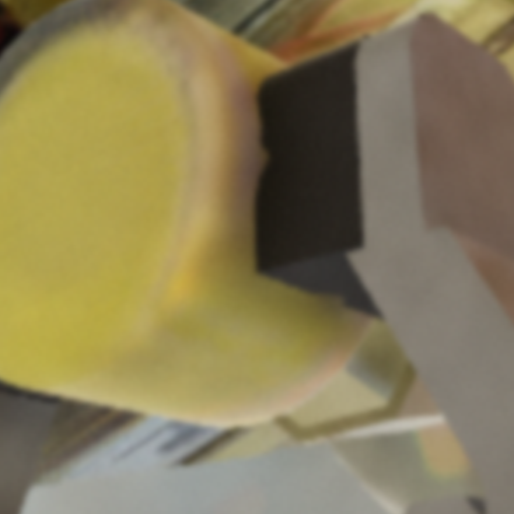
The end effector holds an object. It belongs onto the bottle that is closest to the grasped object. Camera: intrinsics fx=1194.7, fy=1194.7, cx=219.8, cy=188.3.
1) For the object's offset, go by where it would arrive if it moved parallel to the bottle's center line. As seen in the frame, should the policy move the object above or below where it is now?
Below
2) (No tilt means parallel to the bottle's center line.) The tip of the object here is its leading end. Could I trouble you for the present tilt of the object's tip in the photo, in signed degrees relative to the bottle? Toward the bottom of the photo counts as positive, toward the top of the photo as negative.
+10°
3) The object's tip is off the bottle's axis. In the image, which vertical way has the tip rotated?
Down
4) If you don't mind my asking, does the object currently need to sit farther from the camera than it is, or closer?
closer
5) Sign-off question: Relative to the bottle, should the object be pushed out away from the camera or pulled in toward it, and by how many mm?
In toward the camera, 3.0 mm
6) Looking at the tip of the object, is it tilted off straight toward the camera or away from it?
Toward
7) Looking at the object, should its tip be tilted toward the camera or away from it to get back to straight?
away
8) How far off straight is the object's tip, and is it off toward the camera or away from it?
3°, toward the camera
